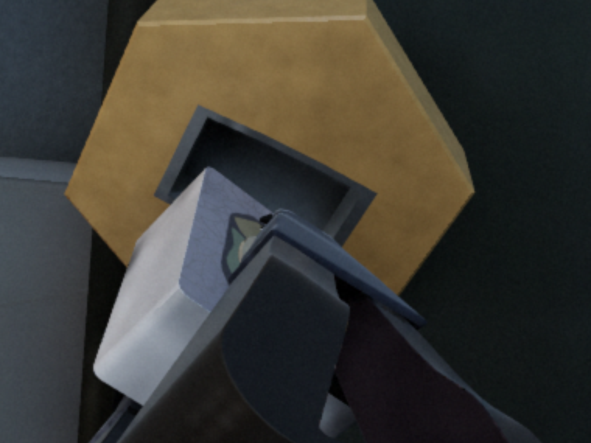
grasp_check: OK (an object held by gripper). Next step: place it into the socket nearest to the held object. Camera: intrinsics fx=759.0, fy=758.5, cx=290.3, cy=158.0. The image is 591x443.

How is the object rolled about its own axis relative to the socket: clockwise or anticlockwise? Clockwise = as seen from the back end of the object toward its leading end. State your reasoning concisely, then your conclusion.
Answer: Across its leading end, its midline runs from (172, 200) to (318, 306)
Matched to the socket, that would run from (159, 218) to (331, 290)
So it's rolled about 15° clockwise
Answer: clockwise
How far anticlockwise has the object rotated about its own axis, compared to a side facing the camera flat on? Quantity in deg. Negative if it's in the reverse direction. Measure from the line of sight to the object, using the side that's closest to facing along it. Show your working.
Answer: Across its leading end, its midline runs from (172, 200) to (318, 306)
Square to the camera, that would run from (152, 245) to (342, 265)
So it's rolled about 35° clockwise
Answer: -35
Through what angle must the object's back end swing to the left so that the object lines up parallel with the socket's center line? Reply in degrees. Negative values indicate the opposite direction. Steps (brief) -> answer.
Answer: Leading end at (247, 255)
10 mm back along its center line: (244, 287)
If it were straight, that would be at (240, 286)
The difference has a component of 4.0 px to the right
At about 5.53 px/mm, that's 4.0 / 5.53 = 0.7 mm
Its back end leans asin(0.7 / 10) = 4° that way, so its leading end points to the left
Answer: 4
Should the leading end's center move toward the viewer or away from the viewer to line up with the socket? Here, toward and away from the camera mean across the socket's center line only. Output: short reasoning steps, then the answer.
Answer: Leading end at (247, 255), socket at (263, 194)
Gap along the axis ≈ 27.8 mm
Pushed straight in, it lands at (264, 185)
Its miss has a component of 8.6 px toward the viewer
Scale that way ≈ 3.84 px/mm
Offset = 8.6 / 3.84 = 2.2 mm
Answer: away
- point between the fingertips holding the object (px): (250, 304)
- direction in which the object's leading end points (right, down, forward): [0.02, -0.47, 0.88]
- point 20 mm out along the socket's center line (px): (252, 242)
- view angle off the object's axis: 35°
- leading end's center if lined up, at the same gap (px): (246, 264)
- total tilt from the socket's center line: 4°
